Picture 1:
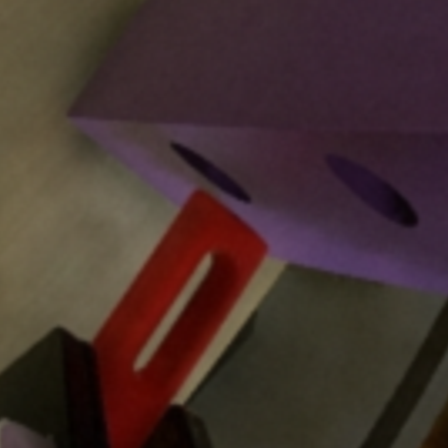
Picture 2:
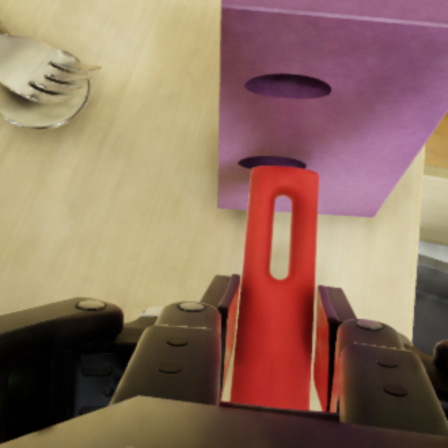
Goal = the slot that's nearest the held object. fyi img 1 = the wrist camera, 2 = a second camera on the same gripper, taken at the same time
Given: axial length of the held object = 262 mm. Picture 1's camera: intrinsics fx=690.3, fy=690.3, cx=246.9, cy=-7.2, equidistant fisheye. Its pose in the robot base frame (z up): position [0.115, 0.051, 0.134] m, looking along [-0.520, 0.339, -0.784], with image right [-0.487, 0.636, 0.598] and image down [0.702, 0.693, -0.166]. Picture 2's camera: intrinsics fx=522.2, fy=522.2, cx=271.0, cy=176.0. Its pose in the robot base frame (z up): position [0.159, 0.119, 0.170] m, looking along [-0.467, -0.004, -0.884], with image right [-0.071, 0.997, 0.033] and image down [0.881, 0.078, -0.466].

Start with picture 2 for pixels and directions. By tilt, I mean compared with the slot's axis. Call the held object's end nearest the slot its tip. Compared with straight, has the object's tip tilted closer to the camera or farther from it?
Closer to the camera.

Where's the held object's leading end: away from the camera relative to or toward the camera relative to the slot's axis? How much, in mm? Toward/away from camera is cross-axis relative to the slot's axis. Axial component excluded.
9 mm toward

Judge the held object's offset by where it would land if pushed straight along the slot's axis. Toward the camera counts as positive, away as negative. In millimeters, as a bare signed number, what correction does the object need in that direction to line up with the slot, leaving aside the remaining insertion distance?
-9

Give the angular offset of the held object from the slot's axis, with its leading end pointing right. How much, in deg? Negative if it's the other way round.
4

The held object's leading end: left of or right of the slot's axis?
Right
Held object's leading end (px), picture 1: (238, 216)
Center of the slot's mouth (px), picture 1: (213, 174)
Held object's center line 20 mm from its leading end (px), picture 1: (181, 301)
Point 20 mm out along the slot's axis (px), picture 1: (164, 258)
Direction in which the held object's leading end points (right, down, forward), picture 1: [0.52, -0.70, 0.49]
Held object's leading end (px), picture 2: (286, 168)
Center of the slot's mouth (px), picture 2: (272, 163)
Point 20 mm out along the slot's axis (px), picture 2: (271, 218)
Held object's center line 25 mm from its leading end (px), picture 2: (280, 243)
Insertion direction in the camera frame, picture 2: [0.02, -0.88, 0.47]
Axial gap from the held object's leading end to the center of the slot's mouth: 7 mm
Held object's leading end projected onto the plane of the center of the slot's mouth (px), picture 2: (286, 150)
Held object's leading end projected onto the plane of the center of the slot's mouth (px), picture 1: (253, 187)
